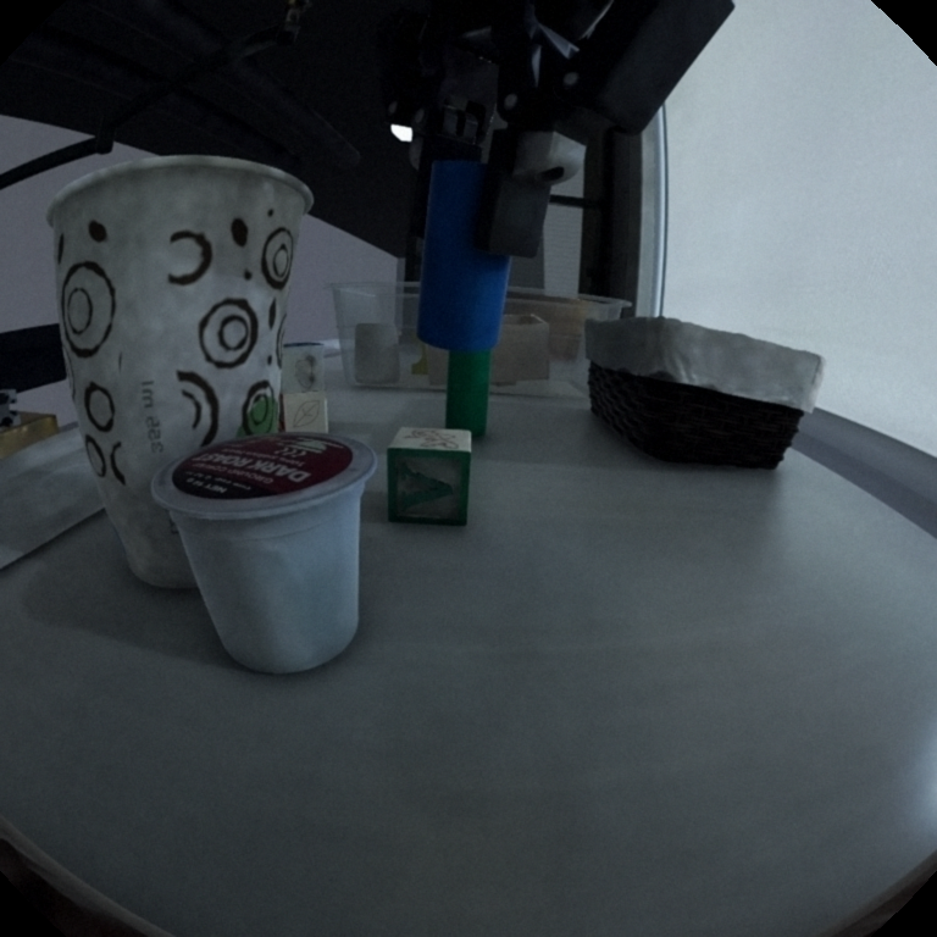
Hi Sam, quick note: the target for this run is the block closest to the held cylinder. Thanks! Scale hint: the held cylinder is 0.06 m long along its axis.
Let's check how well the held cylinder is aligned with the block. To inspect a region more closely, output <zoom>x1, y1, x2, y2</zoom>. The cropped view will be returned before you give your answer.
<zoom>180, 50, 690, 560</zoom>
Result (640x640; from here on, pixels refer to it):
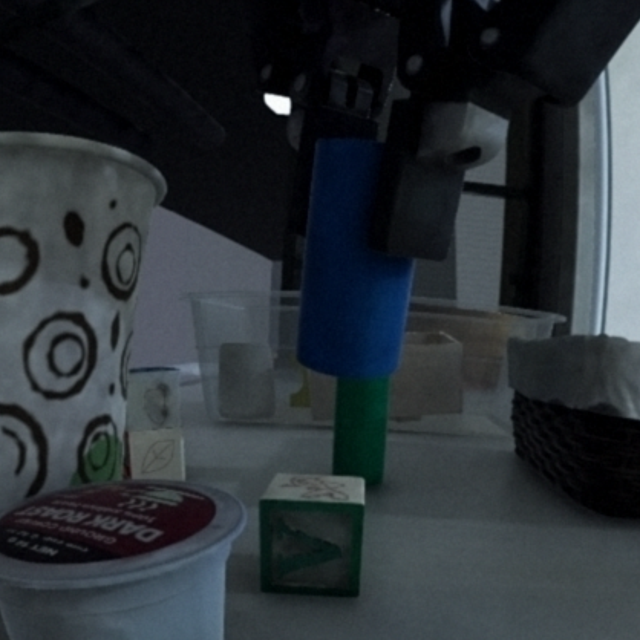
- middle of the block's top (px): (315, 486)
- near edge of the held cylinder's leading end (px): (346, 378)
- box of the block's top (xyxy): [258, 472, 365, 503]
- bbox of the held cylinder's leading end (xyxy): [295, 345, 398, 379]
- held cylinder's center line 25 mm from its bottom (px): (357, 274)
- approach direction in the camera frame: [-0.06, 0.94, 0.33]
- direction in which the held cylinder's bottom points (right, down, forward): [-0.12, 0.80, 0.59]
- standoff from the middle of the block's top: 39 mm
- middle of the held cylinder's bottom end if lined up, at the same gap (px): (320, 358)
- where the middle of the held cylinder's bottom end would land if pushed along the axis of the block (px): (340, 493)
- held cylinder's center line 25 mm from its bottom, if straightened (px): (351, 273)
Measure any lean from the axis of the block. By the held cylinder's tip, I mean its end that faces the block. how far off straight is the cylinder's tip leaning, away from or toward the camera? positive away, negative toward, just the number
+17°
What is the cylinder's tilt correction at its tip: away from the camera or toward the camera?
The tip needs 17° toward the camera.
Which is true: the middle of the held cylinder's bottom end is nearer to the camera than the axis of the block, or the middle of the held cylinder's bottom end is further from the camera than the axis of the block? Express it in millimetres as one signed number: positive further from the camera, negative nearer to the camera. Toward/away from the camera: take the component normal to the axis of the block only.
-6
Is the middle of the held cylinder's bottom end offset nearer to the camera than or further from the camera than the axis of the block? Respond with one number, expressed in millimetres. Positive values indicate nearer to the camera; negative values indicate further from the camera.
+6
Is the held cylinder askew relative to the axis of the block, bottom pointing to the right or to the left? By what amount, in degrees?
3° left
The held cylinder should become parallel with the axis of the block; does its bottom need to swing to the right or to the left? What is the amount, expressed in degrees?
3° right
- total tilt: 17°
